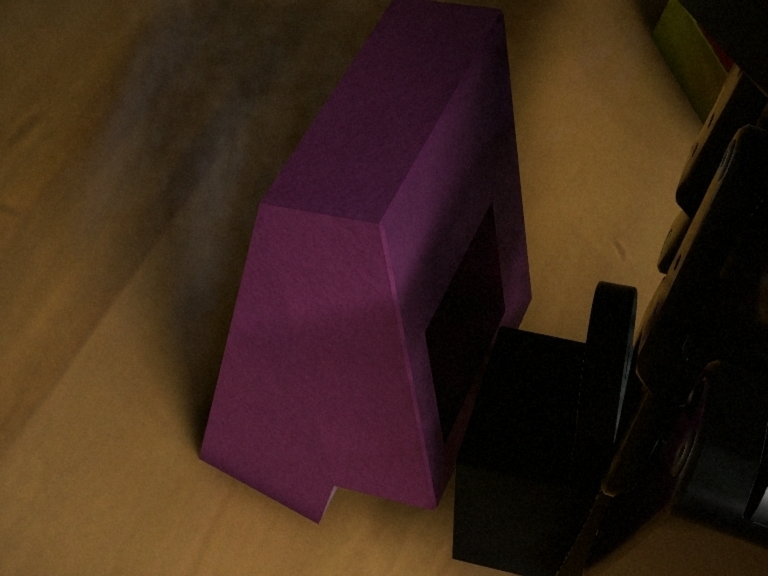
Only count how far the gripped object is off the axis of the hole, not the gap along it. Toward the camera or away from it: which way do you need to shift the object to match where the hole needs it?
Toward
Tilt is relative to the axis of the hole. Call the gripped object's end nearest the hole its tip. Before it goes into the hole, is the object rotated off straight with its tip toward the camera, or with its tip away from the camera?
It's rotated with its tip toward the camera.
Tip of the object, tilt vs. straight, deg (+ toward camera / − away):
9°
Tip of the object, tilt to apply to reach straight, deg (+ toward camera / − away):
-9°
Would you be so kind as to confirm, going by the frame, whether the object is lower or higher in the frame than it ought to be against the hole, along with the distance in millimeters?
Lower, 22 mm
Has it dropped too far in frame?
Yes
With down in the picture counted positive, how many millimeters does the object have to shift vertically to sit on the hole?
-22 mm
